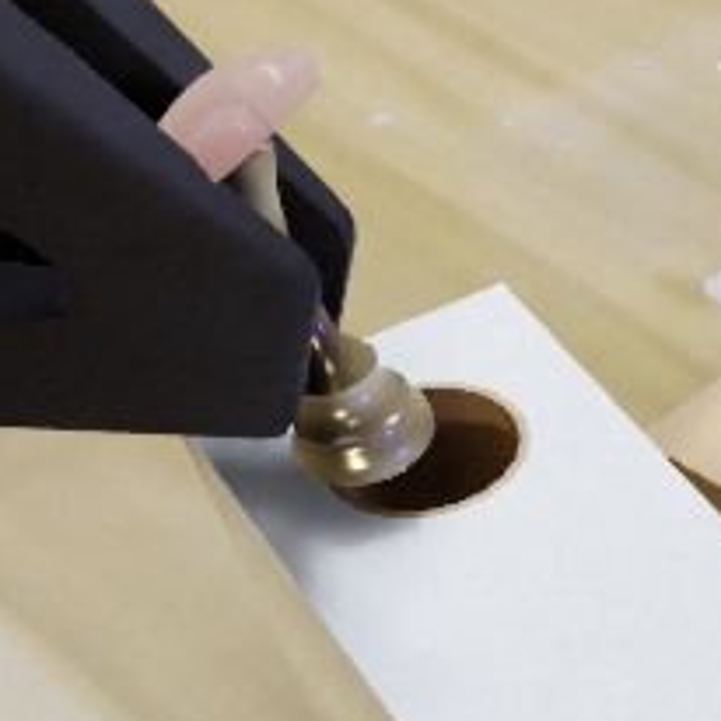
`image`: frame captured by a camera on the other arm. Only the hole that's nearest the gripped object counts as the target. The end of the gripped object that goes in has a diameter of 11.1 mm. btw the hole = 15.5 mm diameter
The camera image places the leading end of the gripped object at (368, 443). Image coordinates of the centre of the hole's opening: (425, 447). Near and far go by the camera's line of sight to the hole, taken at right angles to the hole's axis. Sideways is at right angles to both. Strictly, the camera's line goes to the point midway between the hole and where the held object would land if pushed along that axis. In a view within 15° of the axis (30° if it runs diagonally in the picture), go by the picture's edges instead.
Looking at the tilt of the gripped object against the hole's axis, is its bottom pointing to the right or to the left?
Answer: right
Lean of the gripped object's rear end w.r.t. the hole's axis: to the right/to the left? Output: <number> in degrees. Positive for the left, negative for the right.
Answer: 5
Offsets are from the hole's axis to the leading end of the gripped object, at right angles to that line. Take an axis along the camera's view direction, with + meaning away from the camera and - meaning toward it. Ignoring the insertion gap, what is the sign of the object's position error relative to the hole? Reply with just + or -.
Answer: -
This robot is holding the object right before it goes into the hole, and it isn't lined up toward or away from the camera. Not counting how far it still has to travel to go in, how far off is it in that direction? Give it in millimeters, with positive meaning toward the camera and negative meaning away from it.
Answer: +2.2 mm
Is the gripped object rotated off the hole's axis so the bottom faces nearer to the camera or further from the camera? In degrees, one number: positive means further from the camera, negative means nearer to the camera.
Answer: -3
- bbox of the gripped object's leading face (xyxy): [301, 399, 436, 489]
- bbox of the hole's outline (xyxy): [331, 388, 519, 510]
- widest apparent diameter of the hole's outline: 190 px
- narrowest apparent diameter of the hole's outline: 119 px
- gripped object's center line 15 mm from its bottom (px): (282, 258)
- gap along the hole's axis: 3.1 mm
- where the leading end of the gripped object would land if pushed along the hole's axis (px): (381, 477)
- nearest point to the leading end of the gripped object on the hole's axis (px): (414, 413)
